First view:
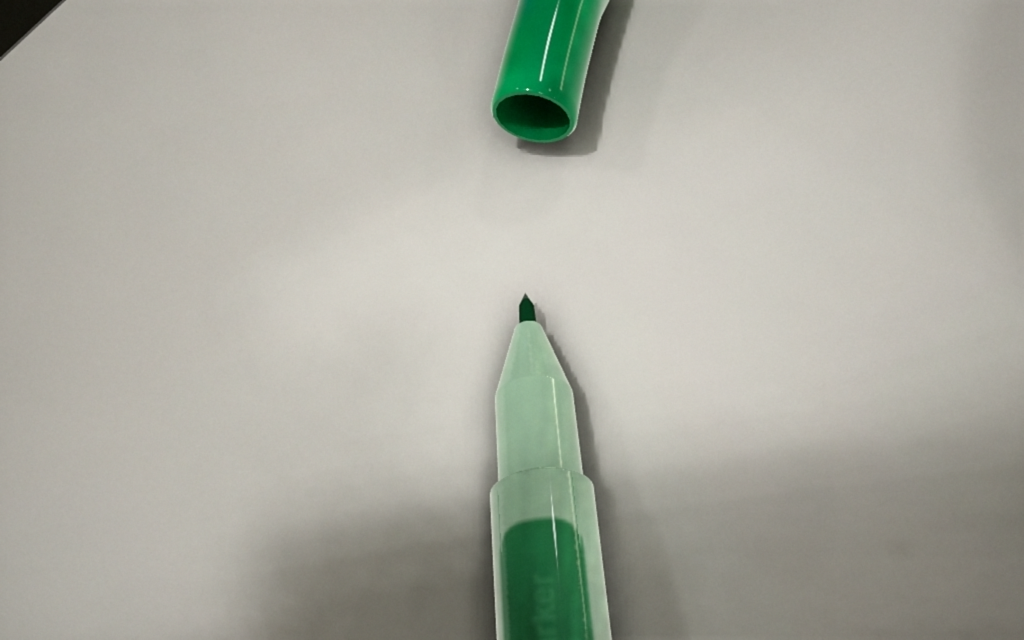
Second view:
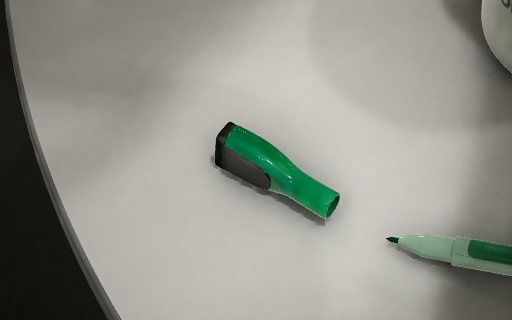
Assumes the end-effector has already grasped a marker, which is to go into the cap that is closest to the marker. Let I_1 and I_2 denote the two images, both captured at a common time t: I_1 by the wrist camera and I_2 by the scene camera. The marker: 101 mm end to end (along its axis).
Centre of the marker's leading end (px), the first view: [525, 292]
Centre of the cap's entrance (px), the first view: [532, 118]
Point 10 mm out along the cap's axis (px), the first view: [516, 189]
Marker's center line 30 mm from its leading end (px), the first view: [545, 539]
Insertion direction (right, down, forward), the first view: [0.19, -0.90, 0.38]
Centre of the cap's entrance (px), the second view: [332, 206]
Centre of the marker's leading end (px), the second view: [385, 238]
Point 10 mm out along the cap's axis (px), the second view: [356, 220]
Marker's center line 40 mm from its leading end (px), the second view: [497, 258]
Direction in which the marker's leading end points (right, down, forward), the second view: [-0.95, -0.16, 0.29]
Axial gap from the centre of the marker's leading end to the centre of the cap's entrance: 21 mm
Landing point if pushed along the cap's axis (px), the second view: [335, 209]
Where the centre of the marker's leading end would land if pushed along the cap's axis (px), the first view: [557, 141]
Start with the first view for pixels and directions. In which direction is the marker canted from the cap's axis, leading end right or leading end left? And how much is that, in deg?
Left, 13°
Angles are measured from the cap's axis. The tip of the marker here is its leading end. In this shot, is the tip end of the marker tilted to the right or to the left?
It's tilted to the left.
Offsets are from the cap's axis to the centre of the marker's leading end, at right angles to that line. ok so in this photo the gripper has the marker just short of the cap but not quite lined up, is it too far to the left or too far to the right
too far to the right
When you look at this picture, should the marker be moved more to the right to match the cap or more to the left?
left
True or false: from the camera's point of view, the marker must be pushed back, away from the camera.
False
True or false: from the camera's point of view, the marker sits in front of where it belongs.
False
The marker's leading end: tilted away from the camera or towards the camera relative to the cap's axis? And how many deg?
Away, 15°
